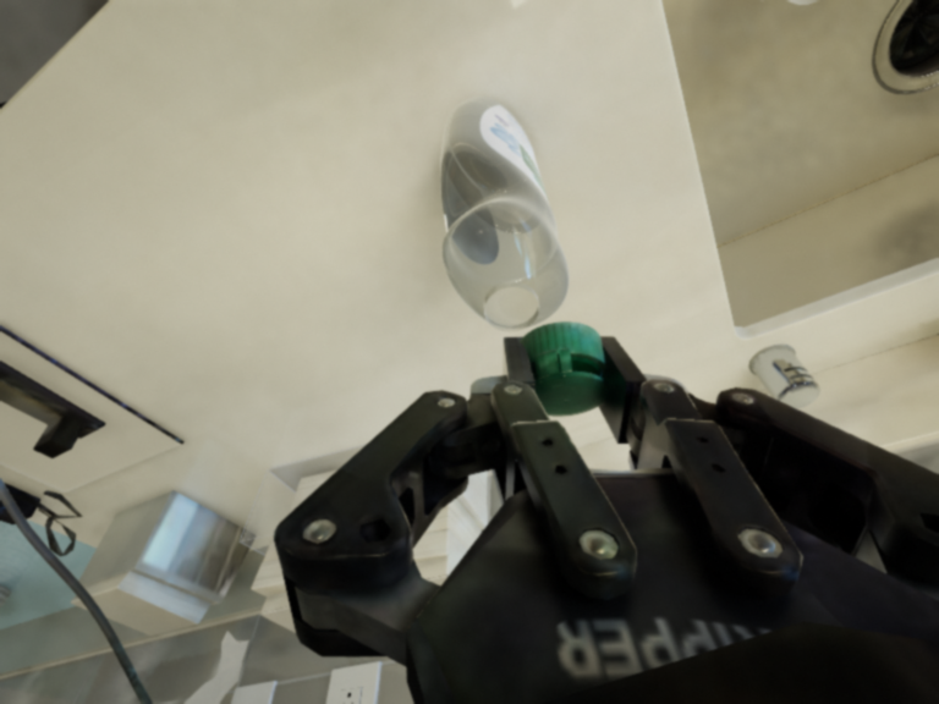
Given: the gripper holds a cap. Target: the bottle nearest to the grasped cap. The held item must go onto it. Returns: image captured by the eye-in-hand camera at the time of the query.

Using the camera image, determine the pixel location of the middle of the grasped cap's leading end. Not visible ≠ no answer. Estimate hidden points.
[558, 346]
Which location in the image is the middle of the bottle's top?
[511, 304]
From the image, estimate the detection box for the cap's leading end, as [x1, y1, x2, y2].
[516, 321, 601, 369]
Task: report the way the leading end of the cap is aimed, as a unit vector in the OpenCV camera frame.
[-0.01, -0.83, 0.56]
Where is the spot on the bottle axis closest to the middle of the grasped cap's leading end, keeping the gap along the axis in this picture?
[518, 362]
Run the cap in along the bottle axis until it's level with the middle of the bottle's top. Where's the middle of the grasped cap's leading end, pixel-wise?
[545, 289]
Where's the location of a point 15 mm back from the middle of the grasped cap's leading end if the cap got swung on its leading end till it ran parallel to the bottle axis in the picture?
[565, 376]
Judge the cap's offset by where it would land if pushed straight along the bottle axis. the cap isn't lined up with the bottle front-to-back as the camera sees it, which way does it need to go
back, away from the camera
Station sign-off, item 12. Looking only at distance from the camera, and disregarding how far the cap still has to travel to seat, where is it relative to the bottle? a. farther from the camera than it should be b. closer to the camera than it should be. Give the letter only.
b
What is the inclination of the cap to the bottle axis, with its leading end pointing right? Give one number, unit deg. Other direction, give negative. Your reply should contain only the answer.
3
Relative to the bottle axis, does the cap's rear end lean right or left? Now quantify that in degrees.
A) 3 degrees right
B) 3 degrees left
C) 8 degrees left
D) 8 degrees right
B
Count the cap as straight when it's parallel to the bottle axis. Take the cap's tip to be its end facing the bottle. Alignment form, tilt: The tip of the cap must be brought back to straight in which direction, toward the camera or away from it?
The tip must be brought back 14° away from the camera.
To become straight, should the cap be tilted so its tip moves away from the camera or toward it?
It should be tilted so its tip moves away from the camera.
